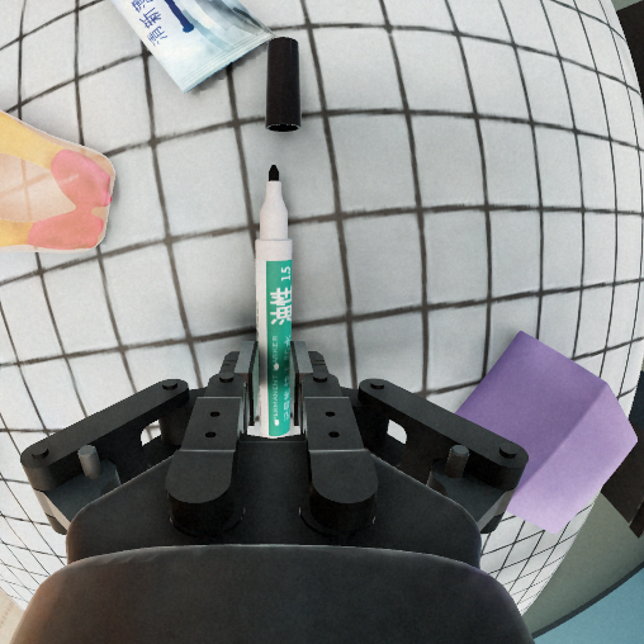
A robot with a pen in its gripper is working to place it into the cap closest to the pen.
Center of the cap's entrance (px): [283, 128]
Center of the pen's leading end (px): [273, 165]
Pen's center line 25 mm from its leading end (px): [273, 224]
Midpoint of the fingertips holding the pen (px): [274, 367]
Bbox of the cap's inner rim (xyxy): [269, 124, 297, 131]
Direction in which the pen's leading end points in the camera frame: [0.00, -0.96, -0.29]
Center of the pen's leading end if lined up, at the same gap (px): [283, 164]
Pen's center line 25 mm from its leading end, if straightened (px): [274, 224]
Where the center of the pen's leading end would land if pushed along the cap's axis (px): [273, 128]

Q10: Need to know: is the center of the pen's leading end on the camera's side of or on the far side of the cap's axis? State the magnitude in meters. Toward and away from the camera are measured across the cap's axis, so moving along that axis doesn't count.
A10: Unclear from this view: probably between 0.002 m to the camera's side and 0.008 m to the far side. A closer look or another angle would help.
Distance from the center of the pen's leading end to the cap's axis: 0.004 m
